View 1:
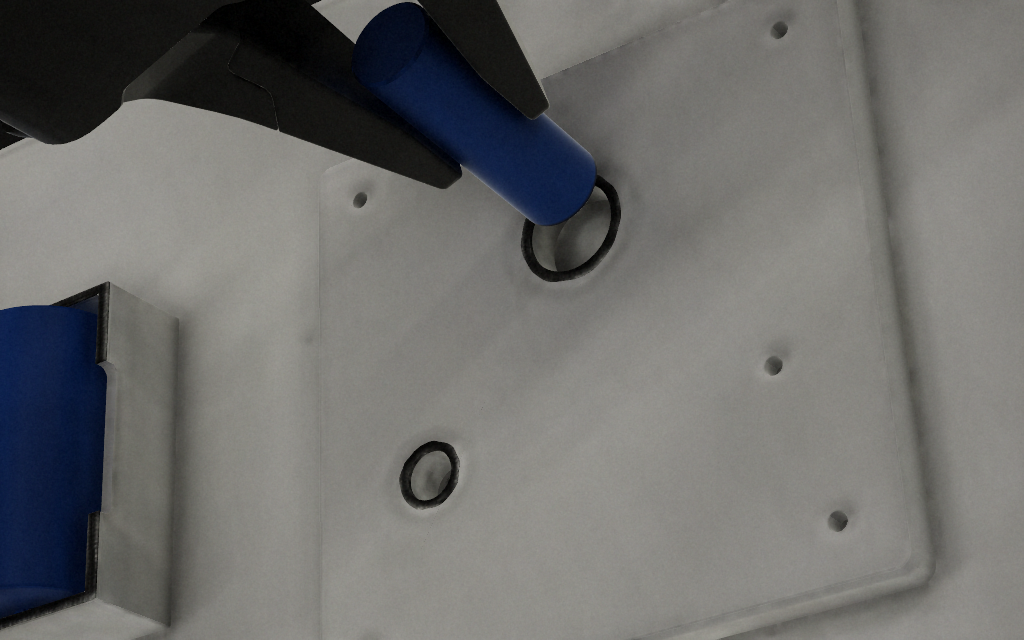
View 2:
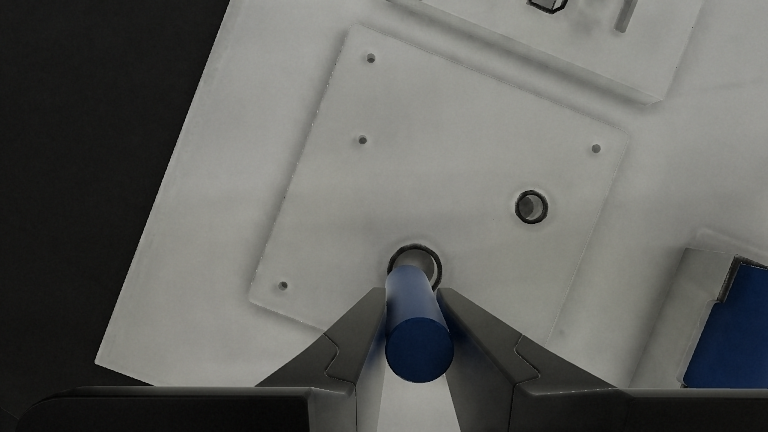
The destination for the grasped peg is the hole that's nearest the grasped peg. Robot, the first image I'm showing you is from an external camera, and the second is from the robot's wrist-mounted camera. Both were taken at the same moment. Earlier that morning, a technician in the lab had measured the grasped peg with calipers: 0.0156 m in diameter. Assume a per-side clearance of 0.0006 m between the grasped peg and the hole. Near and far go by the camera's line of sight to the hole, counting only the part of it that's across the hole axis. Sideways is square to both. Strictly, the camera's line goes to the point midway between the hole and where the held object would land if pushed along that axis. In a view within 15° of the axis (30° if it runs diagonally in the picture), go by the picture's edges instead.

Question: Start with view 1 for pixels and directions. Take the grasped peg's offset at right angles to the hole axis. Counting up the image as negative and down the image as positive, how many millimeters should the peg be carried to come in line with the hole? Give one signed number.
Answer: +4.6 mm
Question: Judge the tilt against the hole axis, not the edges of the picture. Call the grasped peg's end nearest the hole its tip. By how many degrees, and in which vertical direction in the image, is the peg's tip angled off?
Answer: 2.7° down
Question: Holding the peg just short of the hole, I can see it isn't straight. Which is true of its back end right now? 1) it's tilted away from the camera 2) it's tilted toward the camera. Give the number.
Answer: 1
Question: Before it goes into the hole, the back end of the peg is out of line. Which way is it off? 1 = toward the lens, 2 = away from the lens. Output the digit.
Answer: 2
